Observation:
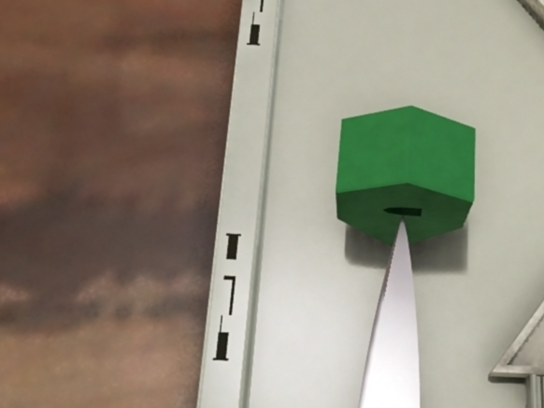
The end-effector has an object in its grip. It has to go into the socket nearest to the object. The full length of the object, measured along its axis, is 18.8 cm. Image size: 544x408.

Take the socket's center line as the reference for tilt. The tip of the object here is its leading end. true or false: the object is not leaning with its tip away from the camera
false
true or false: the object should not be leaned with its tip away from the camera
true
